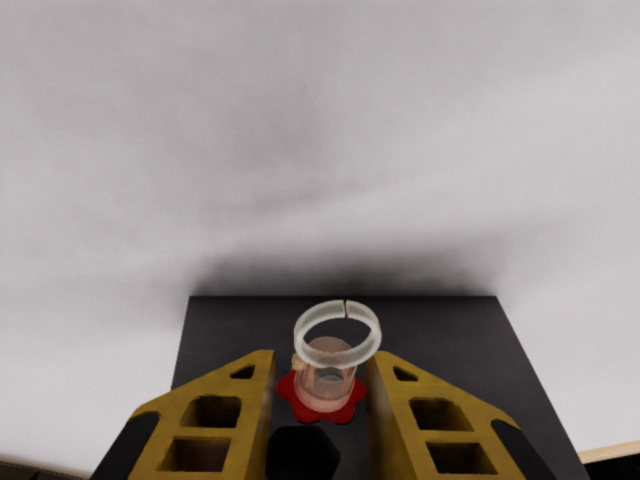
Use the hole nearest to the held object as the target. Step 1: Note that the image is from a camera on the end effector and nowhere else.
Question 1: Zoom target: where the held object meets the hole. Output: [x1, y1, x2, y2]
[180, 230, 430, 480]
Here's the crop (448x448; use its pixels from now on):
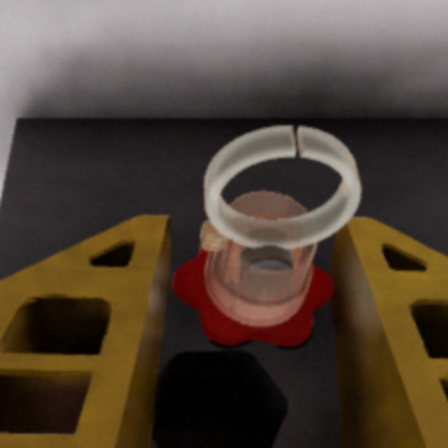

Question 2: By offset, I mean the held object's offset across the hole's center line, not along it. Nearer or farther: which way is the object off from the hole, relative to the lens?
Farther

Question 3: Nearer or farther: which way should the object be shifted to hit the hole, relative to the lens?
Nearer

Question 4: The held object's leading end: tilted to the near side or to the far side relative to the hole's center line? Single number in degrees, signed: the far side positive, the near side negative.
-5

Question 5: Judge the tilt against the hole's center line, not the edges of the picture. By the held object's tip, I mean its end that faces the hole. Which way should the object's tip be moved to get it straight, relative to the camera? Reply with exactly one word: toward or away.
away

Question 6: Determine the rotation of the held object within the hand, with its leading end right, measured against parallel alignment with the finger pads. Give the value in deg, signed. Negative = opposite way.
-6

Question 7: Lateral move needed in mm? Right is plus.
-3.0 mm

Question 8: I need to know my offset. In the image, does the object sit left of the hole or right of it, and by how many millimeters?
Right of it, 3.0 mm

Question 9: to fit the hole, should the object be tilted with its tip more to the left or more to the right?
right

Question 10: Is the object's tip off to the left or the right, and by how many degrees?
The left, 4°

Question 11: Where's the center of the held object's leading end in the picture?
(251, 292)

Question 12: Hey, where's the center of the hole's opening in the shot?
(214, 408)

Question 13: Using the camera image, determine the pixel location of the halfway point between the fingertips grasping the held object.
(255, 243)

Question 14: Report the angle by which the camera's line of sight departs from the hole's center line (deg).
22 degrees

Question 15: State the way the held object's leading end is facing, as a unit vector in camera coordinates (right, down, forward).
[-0.17, 0.79, 0.58]

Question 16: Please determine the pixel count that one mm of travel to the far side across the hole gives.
6.1

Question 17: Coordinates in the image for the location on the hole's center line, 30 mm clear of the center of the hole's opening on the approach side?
(226, 323)

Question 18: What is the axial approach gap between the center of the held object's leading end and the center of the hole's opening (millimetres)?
27.6 mm

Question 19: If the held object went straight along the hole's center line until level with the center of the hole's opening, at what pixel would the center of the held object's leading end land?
(237, 372)
